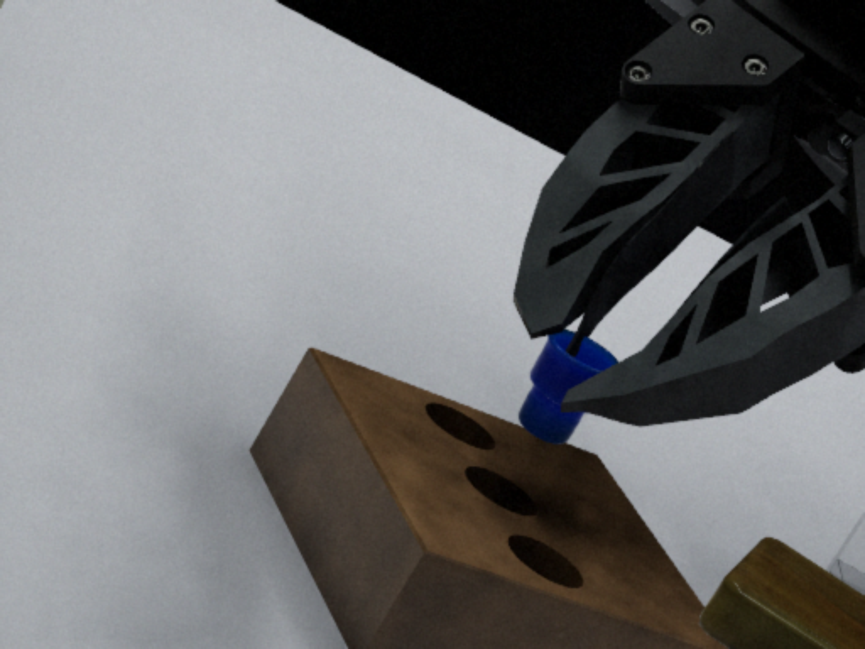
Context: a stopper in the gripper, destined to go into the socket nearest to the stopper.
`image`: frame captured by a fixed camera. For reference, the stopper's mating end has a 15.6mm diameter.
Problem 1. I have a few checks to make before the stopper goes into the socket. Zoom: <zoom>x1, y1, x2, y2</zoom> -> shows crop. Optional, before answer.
<zoom>410, 360, 650, 600</zoom>
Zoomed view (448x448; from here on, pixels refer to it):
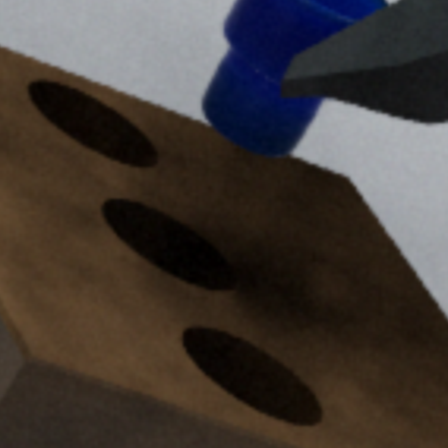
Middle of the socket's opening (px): (169, 244)
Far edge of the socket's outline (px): (182, 223)
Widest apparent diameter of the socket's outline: 156 px
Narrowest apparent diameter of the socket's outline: 50 px
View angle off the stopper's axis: 69°
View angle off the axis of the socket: 71°
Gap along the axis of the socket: 15.2 mm
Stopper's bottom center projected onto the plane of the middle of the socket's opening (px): (174, 244)
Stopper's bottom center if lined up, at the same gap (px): (239, 131)
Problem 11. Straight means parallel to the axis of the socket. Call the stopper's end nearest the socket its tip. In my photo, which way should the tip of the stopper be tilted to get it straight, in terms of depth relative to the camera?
Toward the camera
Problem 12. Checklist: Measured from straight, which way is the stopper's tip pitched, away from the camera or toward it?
The tip is pitched 4° away from the camera.
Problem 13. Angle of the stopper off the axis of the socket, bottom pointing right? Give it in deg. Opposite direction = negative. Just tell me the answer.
2
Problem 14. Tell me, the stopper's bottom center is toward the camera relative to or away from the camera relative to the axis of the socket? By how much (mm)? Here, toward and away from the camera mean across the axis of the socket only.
Away, 0.9 mm
